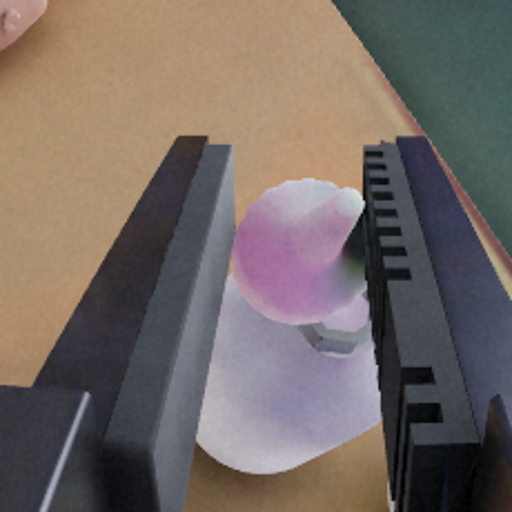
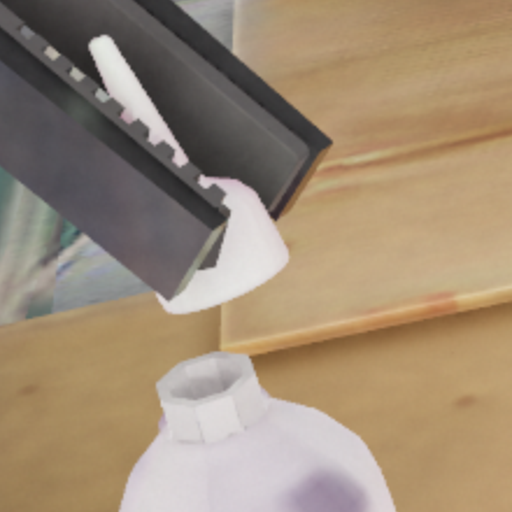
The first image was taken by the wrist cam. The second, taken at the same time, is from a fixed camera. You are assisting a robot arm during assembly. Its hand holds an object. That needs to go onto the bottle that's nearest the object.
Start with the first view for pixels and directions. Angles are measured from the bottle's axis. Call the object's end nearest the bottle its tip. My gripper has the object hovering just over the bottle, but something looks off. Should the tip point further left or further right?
Further right.
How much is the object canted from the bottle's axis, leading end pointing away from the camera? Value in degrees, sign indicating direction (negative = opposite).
12.5
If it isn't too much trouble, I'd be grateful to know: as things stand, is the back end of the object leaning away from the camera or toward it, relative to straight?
Toward
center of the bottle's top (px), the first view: (343, 297)
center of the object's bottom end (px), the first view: (295, 258)
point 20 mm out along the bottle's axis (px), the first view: (372, 240)
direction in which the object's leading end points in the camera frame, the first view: [-0.14, 0.24, 0.96]
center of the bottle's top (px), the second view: (205, 377)
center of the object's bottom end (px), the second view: (230, 286)
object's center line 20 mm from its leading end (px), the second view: (156, 145)
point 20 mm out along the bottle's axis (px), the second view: (163, 234)
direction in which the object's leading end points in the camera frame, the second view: [0.43, 0.85, 0.31]
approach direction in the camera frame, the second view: [0.24, 0.87, 0.43]
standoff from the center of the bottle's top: 9 mm
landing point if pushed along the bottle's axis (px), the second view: (247, 347)
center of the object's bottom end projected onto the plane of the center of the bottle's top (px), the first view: (288, 282)
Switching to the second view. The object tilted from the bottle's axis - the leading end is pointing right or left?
right
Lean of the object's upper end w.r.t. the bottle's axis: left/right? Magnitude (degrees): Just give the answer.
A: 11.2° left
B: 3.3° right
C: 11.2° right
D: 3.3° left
A
